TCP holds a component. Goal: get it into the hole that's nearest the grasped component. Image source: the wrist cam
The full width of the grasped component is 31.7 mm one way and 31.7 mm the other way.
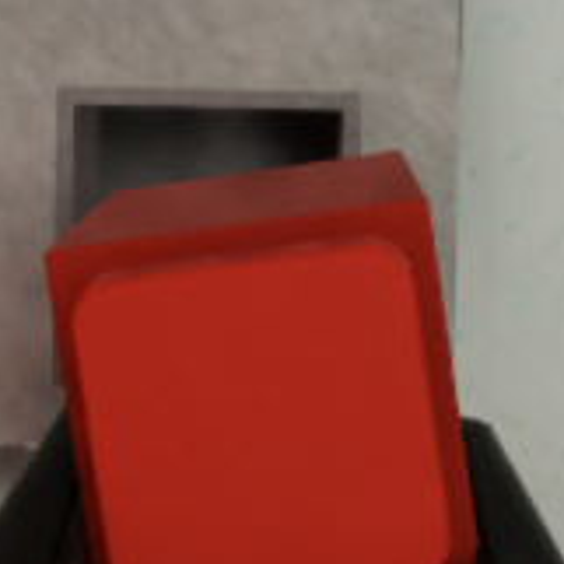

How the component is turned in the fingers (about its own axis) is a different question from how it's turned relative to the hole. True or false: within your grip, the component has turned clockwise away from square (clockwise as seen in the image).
False
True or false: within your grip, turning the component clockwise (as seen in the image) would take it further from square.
False
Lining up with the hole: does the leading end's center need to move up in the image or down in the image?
Up
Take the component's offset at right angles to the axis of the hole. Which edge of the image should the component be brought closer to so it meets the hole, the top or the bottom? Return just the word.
top
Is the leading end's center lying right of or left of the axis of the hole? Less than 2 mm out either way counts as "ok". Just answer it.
Right
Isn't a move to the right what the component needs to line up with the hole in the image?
No
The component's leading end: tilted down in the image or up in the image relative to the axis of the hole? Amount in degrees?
Up, 0.2 deg
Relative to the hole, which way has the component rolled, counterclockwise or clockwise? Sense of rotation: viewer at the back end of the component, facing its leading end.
Counterclockwise
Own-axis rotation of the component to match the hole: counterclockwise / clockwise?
Clockwise
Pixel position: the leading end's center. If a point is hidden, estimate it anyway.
(277, 314)
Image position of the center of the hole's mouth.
(205, 241)
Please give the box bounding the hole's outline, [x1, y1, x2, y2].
[70, 104, 343, 377]
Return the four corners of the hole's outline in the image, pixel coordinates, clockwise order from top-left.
(74, 104), (343, 110), (336, 377), (70, 369)
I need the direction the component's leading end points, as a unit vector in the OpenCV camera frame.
[0.05, -0.05, 1.00]
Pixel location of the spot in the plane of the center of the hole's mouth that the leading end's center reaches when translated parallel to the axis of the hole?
(280, 280)
